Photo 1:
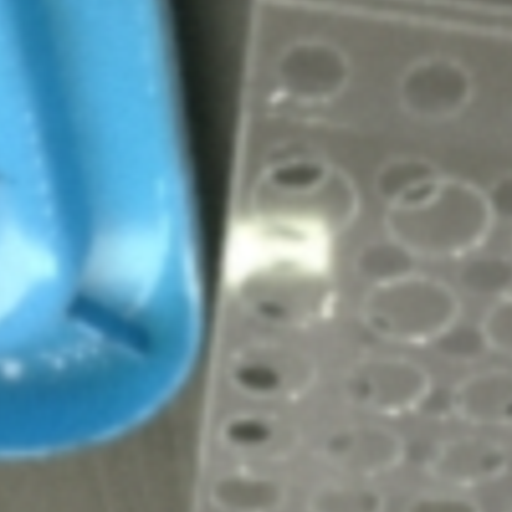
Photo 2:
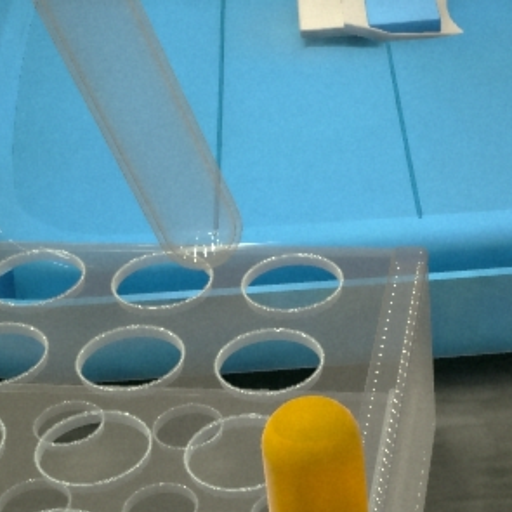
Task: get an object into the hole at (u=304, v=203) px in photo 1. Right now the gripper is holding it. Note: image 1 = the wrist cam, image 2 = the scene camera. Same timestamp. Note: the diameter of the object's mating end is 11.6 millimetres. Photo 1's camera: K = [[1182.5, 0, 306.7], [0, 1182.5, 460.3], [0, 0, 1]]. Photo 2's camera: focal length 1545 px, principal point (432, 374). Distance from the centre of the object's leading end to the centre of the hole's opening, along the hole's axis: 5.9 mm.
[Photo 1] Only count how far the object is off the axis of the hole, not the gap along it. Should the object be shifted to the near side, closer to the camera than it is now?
Yes

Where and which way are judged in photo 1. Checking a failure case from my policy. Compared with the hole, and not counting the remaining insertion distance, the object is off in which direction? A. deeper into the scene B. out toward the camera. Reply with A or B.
A

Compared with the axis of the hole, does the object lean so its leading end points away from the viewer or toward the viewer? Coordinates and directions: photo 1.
Toward

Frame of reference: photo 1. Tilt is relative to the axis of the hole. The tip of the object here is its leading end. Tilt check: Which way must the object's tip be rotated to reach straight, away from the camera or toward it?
The tip must be rotated 16° away from the camera.

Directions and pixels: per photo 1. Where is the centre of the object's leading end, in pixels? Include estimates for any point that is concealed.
(322, 286)

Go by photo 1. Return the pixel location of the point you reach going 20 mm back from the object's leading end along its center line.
(319, 421)

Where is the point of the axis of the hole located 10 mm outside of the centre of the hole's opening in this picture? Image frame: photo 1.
(301, 257)

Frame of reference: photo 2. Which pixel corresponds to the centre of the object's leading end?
(216, 260)

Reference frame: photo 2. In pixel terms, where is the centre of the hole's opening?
(292, 281)

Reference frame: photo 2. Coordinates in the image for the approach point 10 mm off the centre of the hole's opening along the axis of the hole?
(285, 220)

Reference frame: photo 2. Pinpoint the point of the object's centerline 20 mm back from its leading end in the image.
(156, 140)

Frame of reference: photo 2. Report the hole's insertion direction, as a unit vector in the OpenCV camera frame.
[0.04, 0.79, 0.61]

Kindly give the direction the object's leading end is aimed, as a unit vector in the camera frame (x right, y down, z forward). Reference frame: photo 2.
[0.31, 0.74, 0.60]

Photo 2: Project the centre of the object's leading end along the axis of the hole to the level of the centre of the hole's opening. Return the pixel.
(221, 295)

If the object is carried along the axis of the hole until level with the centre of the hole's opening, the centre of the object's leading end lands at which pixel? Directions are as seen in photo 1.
(323, 255)

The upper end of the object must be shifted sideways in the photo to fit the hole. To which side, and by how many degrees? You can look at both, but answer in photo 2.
Right, 16°

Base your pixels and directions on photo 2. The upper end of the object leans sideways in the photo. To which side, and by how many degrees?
Left, 16°
